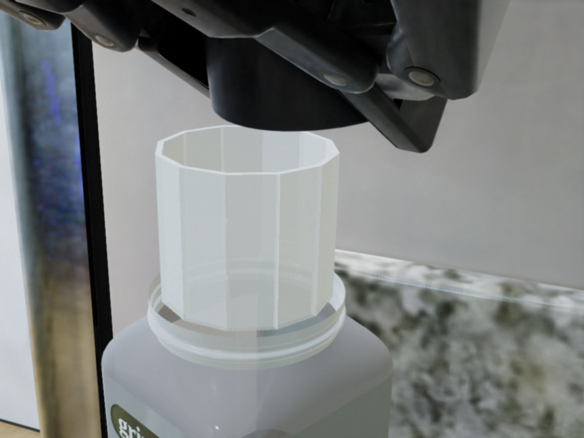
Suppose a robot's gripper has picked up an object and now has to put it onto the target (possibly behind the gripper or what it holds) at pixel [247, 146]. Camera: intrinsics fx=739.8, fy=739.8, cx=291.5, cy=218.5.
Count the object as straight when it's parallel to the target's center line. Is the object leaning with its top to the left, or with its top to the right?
Top to the left
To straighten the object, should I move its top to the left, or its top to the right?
Top to the right
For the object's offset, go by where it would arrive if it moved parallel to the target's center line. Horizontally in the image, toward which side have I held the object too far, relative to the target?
The right.
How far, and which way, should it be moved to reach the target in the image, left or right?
15 mm left
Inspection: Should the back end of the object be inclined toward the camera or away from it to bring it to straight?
The back end should be inclined 5.6° away from the camera.
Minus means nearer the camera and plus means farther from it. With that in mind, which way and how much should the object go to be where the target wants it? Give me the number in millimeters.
-9 mm
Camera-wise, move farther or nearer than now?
Nearer
